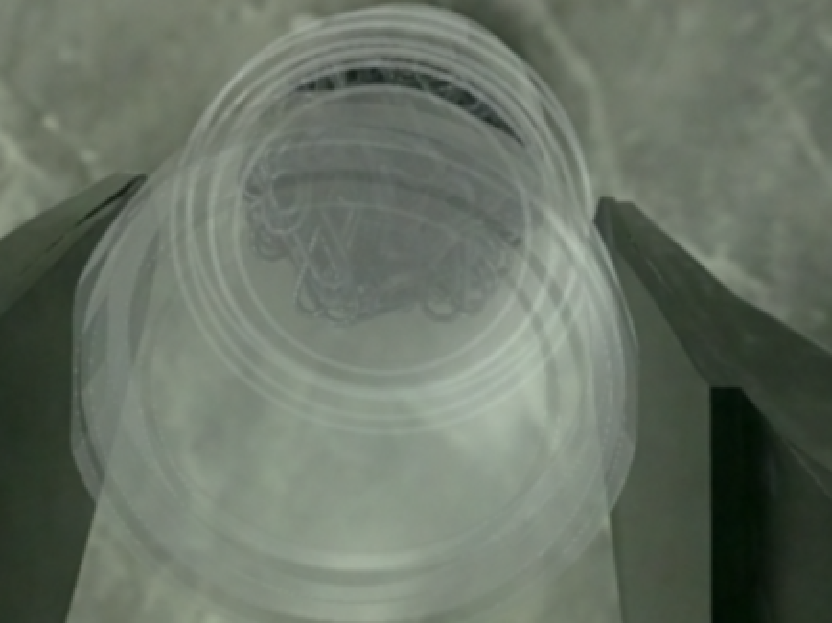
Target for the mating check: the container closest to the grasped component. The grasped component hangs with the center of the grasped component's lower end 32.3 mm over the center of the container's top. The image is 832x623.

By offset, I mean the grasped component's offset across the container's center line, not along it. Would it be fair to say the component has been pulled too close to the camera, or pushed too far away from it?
pushed
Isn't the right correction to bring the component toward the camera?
Yes
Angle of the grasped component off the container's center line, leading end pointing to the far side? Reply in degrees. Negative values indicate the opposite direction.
-3.6
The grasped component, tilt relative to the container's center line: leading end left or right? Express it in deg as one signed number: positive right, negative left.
-1.4
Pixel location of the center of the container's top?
(380, 234)
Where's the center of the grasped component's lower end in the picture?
(357, 345)
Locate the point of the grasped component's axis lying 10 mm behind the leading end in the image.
(349, 391)
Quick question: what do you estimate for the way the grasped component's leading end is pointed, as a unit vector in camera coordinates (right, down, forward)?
[0.04, -0.21, 0.98]
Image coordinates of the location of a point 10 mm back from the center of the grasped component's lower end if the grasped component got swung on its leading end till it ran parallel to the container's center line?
(348, 385)
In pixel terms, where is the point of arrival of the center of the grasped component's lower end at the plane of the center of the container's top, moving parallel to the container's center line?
(379, 248)
